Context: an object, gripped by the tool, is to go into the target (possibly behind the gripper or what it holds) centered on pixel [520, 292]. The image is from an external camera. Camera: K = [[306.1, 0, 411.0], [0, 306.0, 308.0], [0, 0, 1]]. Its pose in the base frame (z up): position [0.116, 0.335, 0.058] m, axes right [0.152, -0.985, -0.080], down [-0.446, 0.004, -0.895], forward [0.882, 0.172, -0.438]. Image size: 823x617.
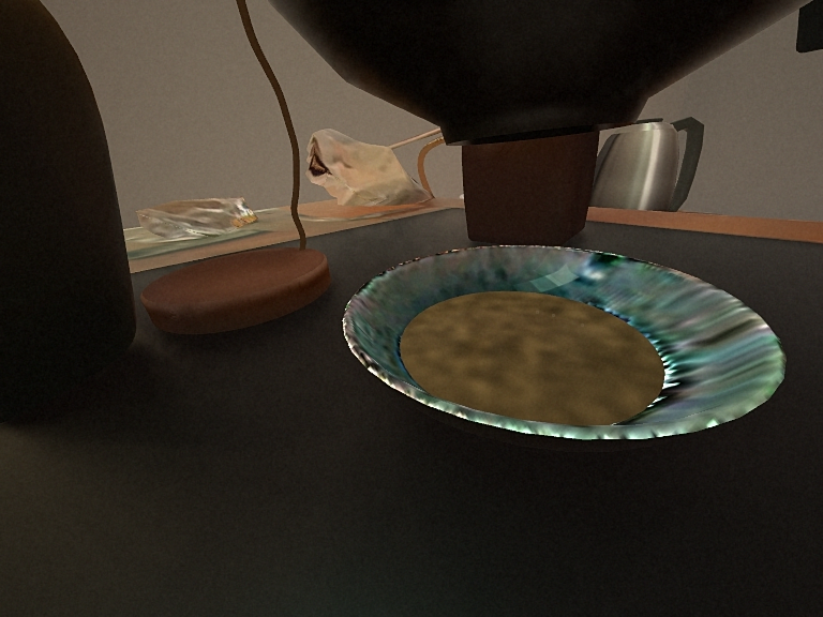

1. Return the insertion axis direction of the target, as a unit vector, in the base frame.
[0.00, 0.00, -1.00]

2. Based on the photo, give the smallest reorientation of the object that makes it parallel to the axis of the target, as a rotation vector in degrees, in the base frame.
[1, -1, 0]

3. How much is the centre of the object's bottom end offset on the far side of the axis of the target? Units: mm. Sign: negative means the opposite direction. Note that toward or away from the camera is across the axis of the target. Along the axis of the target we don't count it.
-9

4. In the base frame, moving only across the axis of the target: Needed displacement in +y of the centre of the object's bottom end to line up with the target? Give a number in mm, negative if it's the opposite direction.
-2

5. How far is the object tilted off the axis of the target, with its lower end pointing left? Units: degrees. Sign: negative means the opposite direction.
-0.7
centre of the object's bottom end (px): (531, 136)
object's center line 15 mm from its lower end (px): (539, 21)
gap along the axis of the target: 33 mm
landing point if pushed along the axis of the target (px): (517, 309)
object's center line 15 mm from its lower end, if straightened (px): (541, 20)
